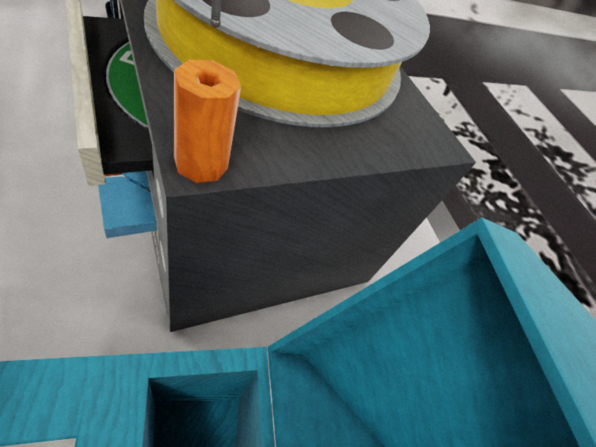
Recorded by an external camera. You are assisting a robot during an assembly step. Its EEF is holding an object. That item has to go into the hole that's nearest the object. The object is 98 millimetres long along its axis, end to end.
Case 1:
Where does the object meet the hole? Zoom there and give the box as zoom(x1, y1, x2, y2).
zoom(160, 0, 280, 120)
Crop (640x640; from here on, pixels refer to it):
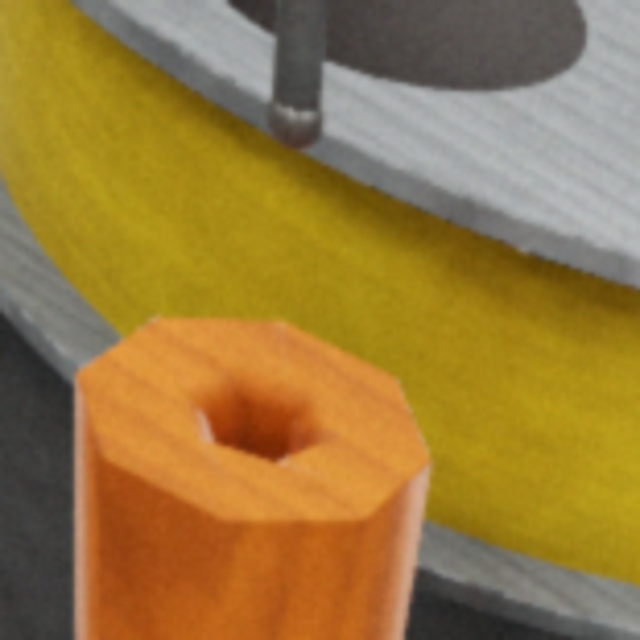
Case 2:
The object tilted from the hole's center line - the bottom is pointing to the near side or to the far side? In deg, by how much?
near side, 8°
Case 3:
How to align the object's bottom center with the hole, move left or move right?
left
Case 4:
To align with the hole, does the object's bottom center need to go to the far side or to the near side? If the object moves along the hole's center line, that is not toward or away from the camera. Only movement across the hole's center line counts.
near side
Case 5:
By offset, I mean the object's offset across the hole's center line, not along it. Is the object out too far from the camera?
Yes
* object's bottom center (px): (293, 147)
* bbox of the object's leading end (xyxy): [265, 136, 321, 159]
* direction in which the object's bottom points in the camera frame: [-0.22, 0.68, 0.70]
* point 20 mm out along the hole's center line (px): (280, 120)
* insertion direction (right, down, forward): [-0.26, 0.57, 0.78]
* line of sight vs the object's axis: 70°
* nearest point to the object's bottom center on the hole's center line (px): (273, 208)
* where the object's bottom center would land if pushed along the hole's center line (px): (276, 351)
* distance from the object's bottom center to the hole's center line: 8 mm
